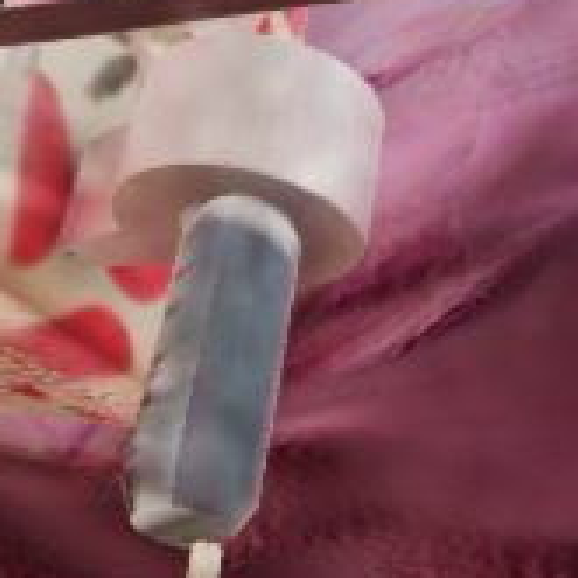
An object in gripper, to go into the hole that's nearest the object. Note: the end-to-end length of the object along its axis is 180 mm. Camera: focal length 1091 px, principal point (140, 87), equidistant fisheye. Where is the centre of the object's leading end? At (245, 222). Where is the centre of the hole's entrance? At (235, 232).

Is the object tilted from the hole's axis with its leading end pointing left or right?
Left
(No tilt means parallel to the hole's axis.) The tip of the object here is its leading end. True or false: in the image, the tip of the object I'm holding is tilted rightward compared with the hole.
False
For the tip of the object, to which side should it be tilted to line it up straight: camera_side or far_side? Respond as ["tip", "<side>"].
["tip", "camera_side"]
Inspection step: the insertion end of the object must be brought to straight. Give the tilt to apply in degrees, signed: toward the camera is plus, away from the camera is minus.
12°
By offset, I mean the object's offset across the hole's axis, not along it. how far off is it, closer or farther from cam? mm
closer, 10.7 mm
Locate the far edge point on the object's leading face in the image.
(239, 252)
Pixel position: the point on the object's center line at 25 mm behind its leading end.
(226, 331)
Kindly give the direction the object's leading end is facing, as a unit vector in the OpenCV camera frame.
[0.19, -0.68, 0.71]
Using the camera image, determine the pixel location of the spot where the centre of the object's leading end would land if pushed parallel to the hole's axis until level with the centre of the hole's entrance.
(248, 209)
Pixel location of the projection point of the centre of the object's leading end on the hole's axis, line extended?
(232, 244)
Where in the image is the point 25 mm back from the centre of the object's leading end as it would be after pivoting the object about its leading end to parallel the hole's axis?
(217, 343)
